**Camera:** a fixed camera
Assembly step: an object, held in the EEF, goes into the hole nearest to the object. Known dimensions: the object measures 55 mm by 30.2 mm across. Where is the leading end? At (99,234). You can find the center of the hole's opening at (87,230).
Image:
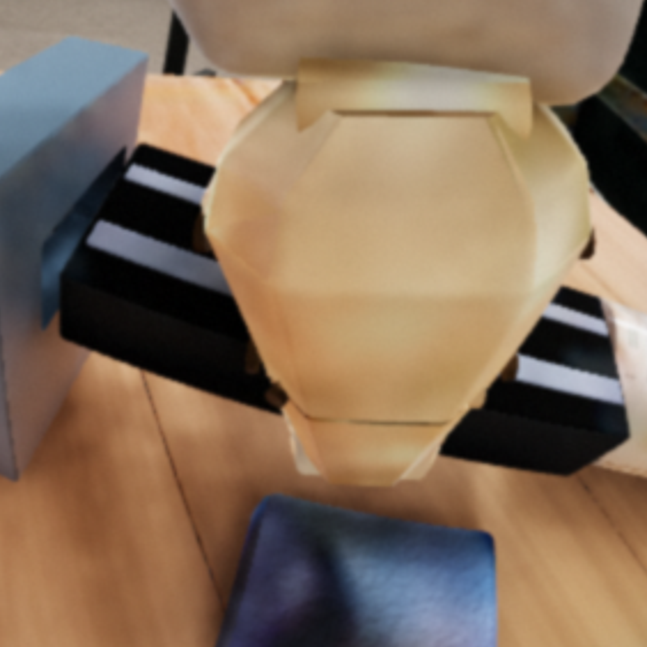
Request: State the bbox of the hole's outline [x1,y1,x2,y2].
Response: [41, 142, 127, 334]
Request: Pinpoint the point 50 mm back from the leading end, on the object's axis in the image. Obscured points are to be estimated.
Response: (270,294)
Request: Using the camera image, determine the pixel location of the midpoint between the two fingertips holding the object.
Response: (379,334)
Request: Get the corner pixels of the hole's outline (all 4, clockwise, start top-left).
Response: (127,142), (117,222), (41,334), (41,242)
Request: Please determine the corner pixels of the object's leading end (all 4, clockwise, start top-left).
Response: (139,138), (128,207), (56,338), (56,274)
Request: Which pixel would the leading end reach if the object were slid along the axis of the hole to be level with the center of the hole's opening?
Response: (87,230)
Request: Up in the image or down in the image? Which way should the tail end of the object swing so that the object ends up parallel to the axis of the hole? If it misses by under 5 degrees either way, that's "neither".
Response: neither
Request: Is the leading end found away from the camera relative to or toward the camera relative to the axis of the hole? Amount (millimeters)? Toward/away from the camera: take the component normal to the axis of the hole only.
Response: Hard to tell from this view: probably between 5.0 mm toward and 5.0 mm away. A closer look or another angle would help.
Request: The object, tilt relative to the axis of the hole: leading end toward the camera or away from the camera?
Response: toward
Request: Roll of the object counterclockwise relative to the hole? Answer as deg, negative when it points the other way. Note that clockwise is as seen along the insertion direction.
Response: 11
